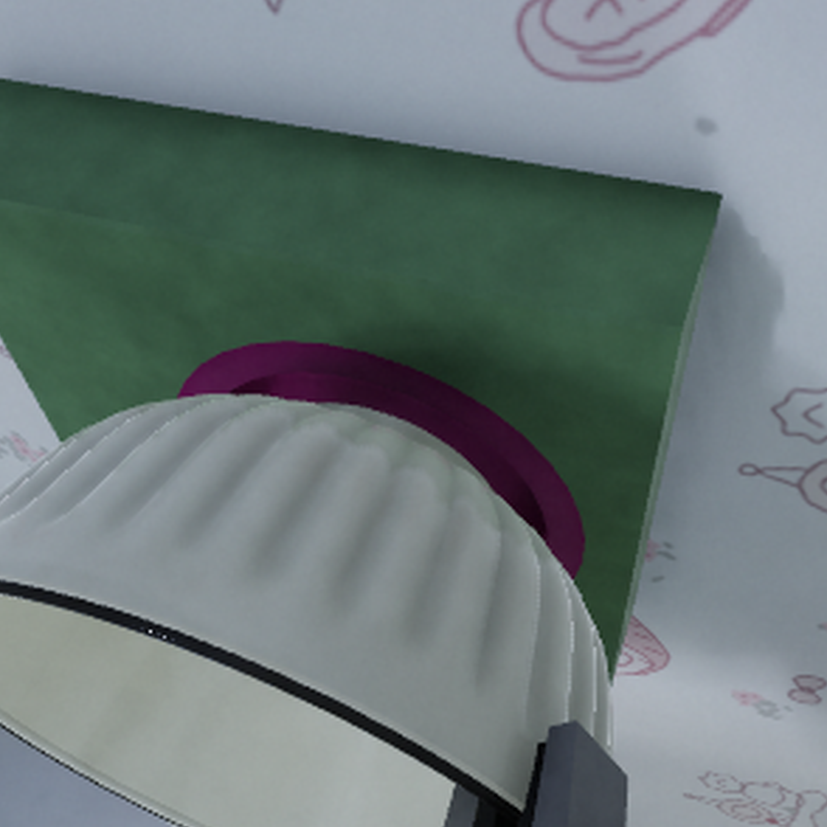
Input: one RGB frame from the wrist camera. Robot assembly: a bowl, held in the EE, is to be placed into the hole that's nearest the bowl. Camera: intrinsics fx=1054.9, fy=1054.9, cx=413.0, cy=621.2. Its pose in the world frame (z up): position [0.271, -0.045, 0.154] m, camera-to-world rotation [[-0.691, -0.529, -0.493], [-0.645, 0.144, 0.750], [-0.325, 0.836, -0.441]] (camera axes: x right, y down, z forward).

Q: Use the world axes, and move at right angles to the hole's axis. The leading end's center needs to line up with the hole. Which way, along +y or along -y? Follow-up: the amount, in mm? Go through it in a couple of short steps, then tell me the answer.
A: Move right ≈ -1.0 mm, along [-0.88, -0.48, 0.00]
Move to the far side ≈ 32.9 mm, along [-0.48, 0.88, 0.00]
y: -1.0 × -0.48 + 32.9 × 0.88 = 29.4 mm
Answer: +y, 29.4 mm
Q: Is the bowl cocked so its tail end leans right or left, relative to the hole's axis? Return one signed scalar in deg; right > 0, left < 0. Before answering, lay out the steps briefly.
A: Leading end at (385, 487)
50 mm back along its center line: (273, 723)
If it were straight, that would be at (283, 723)
The difference has a component of 9.2 px left
At about 6.03 px/mm, that's 9.2 / 6.03 = 1.5 mm
Its tail end leans asin(1.5 / 50) = 2° that way, so its leading end points right
Answer: -2
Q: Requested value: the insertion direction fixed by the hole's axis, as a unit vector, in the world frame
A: [0.00, 0.00, -1.00]
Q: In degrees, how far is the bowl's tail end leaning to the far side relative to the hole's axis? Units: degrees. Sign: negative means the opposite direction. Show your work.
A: Leading end at (385, 487)
50 mm back along its center line: (273, 723)
If it were straight, that would be at (283, 723)
The difference has a component of 4.3 px to the far side
At about 1.91 px/mm, that's 4.3 / 1.91 = 2.3 mm
Its tail end leans asin(2.3 / 50) = 3° that way, so its leading end points to the near side
Answer: 3
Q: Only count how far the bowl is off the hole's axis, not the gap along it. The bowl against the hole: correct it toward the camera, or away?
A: away
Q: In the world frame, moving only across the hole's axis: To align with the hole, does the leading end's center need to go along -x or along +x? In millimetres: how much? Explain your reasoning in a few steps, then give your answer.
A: Move right ≈ -1.0 mm, along [-0.88, -0.48, 0.00]
Move to the far side ≈ 32.9 mm, along [-0.48, 0.88, 0.00]
x: -1.0 × -0.88 + 32.9 × -0.48 = -14.9 mm
Answer: -x, 14.9 mm
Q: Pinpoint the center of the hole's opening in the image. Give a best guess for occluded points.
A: (374, 500)
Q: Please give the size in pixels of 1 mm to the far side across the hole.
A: 2.4
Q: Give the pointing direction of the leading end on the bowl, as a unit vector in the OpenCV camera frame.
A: [0.36, -0.84, 0.40]
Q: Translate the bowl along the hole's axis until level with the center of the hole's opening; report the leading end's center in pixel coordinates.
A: (414, 421)
